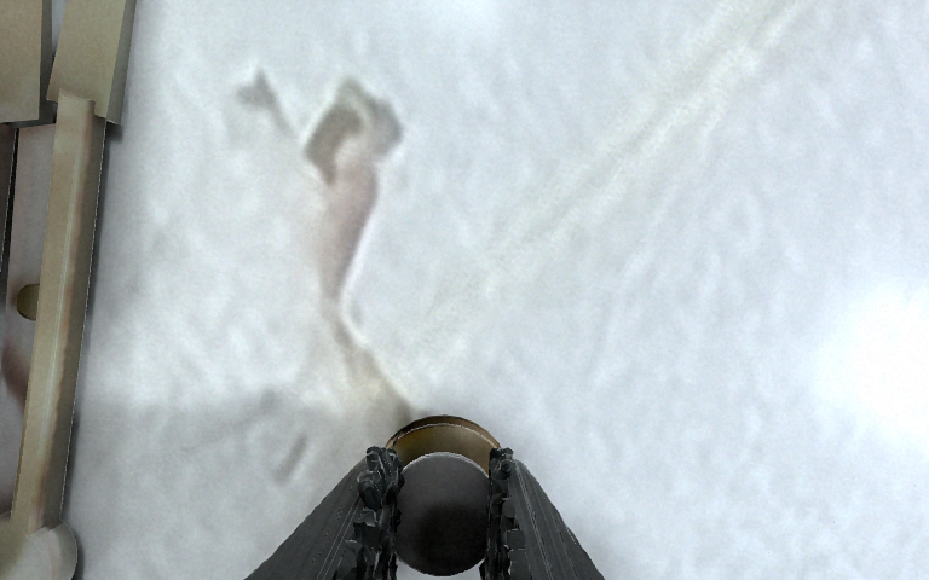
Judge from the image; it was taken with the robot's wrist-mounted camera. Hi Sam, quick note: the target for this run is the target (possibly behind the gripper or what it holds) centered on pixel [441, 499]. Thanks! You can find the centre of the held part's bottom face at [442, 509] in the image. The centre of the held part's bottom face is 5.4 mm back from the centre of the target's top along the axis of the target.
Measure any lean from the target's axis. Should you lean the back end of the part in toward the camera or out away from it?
away

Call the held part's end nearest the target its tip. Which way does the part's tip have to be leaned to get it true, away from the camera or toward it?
Toward

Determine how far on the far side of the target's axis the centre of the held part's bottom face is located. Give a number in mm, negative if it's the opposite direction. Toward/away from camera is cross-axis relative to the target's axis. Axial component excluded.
0

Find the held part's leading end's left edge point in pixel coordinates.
[385, 507]

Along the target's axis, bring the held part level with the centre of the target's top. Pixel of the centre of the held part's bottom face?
[443, 498]
